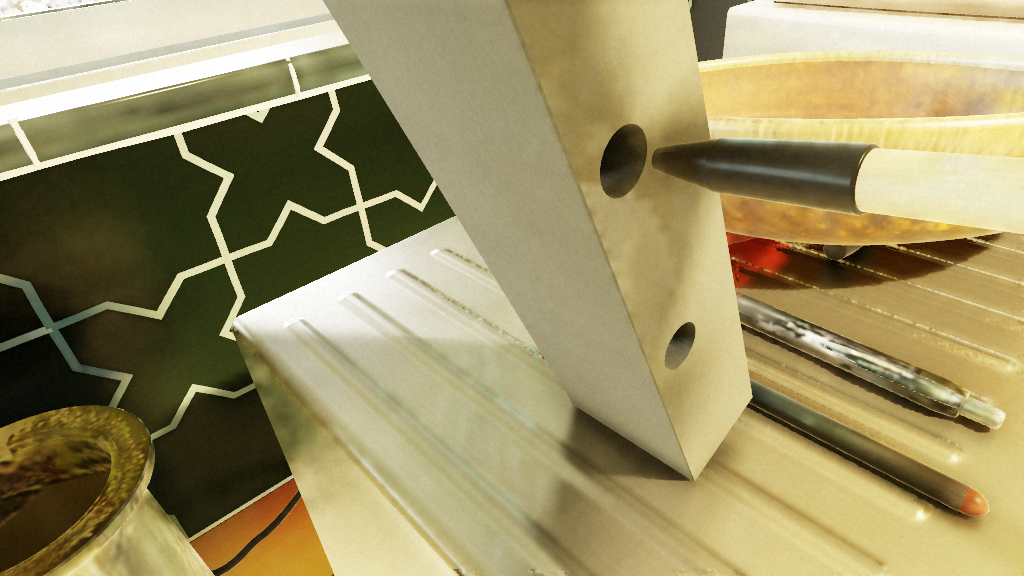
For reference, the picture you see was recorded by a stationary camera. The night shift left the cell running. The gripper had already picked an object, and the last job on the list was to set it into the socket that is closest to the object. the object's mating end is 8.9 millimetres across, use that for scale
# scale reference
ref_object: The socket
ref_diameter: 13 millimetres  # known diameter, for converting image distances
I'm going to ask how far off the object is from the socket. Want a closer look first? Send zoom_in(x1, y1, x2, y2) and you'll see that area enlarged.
zoom_in(550, 30, 840, 320)
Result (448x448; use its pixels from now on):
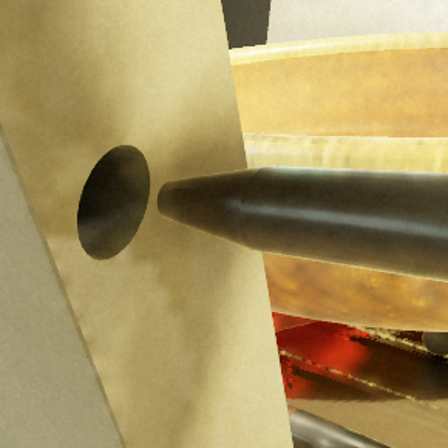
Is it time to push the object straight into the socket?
No. Swing the object's back end 7° down in the image and 7° away from the camera, pivoting on its leading end. Shift the object 1.9 mm down in the image and 2.0 mm toward the camera. Then guide it straight in.
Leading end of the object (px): (166, 199)
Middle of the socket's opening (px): (114, 203)
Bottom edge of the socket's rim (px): (97, 260)
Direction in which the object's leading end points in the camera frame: [-0.62, -0.24, 0.75]
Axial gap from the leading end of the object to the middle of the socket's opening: 5.1 mm
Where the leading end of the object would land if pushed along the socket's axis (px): (129, 189)
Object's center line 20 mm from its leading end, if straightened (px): (340, 243)
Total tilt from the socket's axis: 10°
